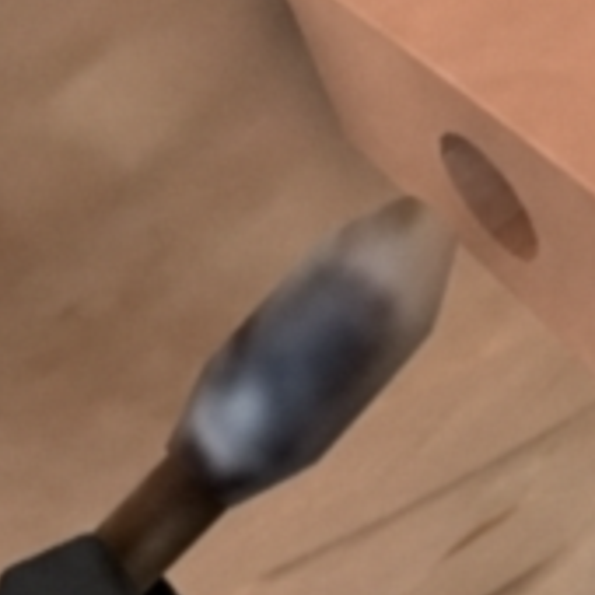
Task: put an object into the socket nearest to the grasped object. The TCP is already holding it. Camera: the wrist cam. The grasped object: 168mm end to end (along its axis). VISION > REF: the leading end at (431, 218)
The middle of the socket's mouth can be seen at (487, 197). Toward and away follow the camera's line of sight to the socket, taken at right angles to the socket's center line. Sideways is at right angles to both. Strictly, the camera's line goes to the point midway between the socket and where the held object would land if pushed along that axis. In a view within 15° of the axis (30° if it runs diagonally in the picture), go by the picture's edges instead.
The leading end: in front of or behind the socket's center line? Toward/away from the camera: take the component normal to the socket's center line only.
In front
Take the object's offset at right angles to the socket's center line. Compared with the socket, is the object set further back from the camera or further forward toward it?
Further forward
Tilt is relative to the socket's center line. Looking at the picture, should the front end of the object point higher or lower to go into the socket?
lower
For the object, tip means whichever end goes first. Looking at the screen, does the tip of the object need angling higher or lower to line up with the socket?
Lower
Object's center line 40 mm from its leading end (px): (206, 471)
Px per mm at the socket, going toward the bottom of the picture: 8.0
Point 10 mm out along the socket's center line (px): (425, 244)
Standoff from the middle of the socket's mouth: 8.1 mm
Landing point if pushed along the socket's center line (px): (482, 179)
